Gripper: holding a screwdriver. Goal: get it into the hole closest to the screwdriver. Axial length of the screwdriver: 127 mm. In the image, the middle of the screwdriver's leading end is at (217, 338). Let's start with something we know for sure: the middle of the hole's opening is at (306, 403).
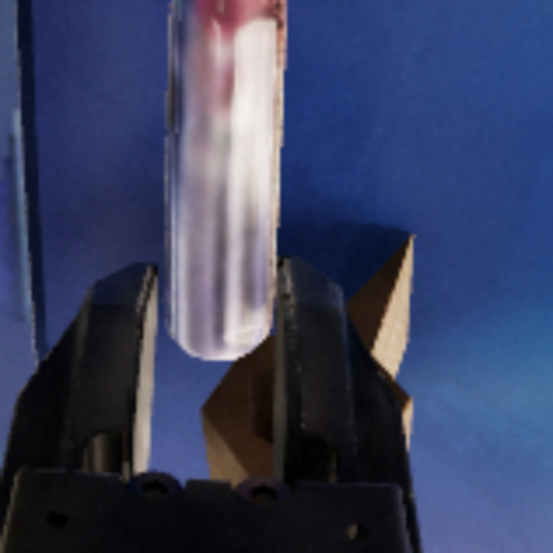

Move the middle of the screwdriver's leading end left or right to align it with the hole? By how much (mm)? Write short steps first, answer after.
Leading end at (217, 338), hole at (306, 403)
Gap along the axis ≈ 25.7 mm
Pushed straight in, it lands at (227, 425)
Its miss has a component of 79.9 px left
Scale that way ≈ 5.76 px/mm
Offset = 79.9 / 5.76 = 13.9 mm
So: 13.9 mm right
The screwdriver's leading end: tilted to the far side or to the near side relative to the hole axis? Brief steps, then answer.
If it were straight, the screwdriver would be seen about 37° from end-on
It's seen about 49° from end-on
Its tail end leans 49 - 37 = 12° to the far side, so its leading end points to the near side
So: Near side
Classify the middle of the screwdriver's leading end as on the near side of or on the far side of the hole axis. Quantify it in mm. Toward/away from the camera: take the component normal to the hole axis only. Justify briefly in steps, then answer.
Leading end at (217, 338), hole at (306, 403)
Gap along the axis ≈ 25.7 mm
Pushed straight in, it lands at (227, 425)
Its miss has a component of 16.6 px to the near side
Scale that way ≈ 4.68 px/mm
Offset = 16.6 / 4.68 = 3.5 mm
So: 3.5 mm to the near side
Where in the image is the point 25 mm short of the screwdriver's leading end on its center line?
(221, 211)
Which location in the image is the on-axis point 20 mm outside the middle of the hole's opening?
(304, 336)
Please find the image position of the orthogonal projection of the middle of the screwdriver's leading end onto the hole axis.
(303, 314)
